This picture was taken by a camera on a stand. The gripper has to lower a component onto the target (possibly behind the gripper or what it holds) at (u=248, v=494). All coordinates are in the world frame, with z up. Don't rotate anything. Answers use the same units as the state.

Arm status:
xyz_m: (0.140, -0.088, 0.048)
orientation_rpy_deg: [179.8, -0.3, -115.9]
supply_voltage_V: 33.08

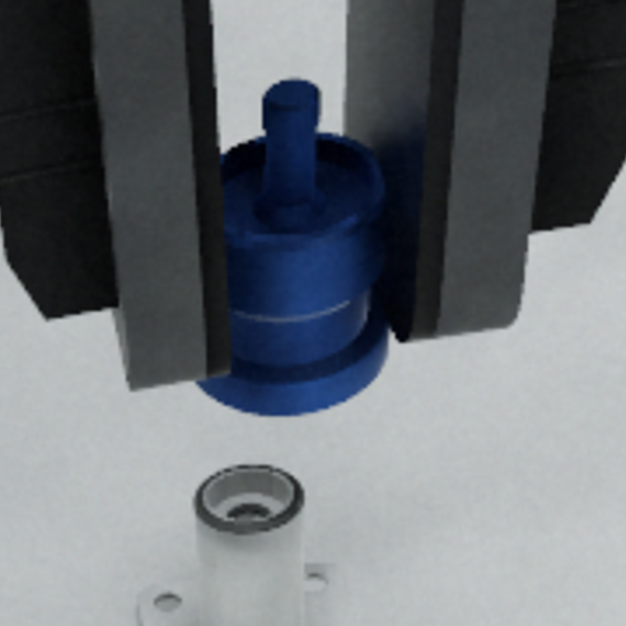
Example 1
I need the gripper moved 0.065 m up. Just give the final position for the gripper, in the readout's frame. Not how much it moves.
(0.140, -0.088, 0.113)
